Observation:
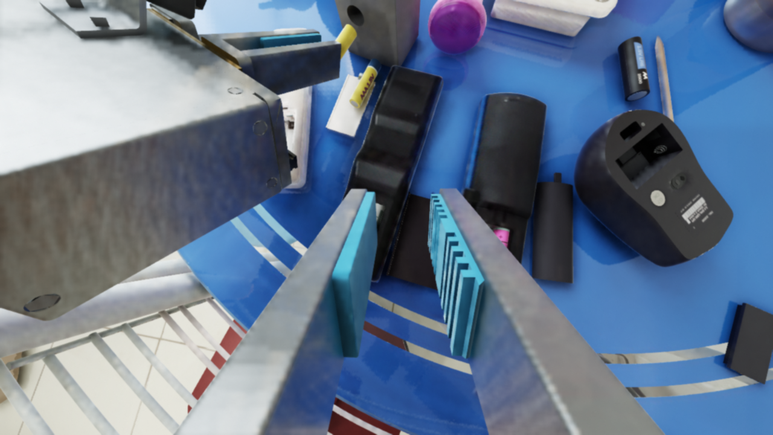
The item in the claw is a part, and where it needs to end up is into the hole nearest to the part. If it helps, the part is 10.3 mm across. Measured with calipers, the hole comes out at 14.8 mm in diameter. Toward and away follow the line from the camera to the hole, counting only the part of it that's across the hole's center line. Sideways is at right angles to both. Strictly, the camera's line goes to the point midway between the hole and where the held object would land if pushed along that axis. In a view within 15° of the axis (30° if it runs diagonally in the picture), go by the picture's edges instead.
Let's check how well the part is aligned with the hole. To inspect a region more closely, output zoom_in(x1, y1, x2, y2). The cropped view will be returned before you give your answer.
zoom_in(320, 0, 420, 100)
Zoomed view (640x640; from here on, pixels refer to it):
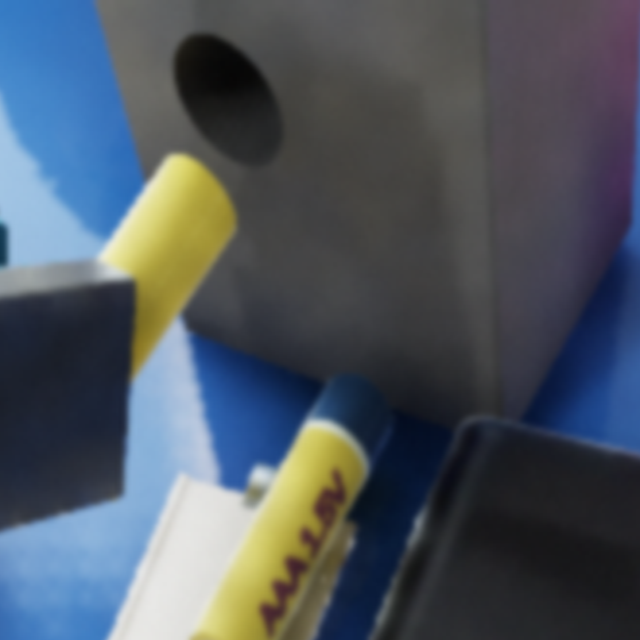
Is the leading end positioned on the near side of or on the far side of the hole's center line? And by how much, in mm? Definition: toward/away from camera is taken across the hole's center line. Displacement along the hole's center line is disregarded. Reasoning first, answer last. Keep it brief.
Leading end at (202, 193), hole at (228, 102)
Gap along the axis ≈ 8.9 mm
Pushed straight in, it lands at (237, 137)
Its miss has a component of 18.1 px to the far side
Scale that way ≈ 5.92 px/mm
Offset = 18.1 / 5.92 = 3.1 mm
=> far side, 3.1 mm
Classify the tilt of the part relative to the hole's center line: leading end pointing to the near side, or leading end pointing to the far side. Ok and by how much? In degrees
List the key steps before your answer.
If it were straight, the part would be seen about 53° from end-on
It's seen about 61° from end-on
Its tail end leans 61 - 53 = 8° to the far side, so its leading end points to the near side
=> near side, 8°
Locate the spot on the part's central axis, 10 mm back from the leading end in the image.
(157, 260)
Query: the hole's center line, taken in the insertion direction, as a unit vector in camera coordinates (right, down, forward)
[0.46, -0.88, 0.13]
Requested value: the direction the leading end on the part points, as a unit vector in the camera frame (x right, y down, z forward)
[0.54, -0.84, 0.03]
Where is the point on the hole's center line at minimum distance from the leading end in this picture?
(193, 159)
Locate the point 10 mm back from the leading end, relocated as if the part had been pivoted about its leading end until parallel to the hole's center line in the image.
(162, 257)
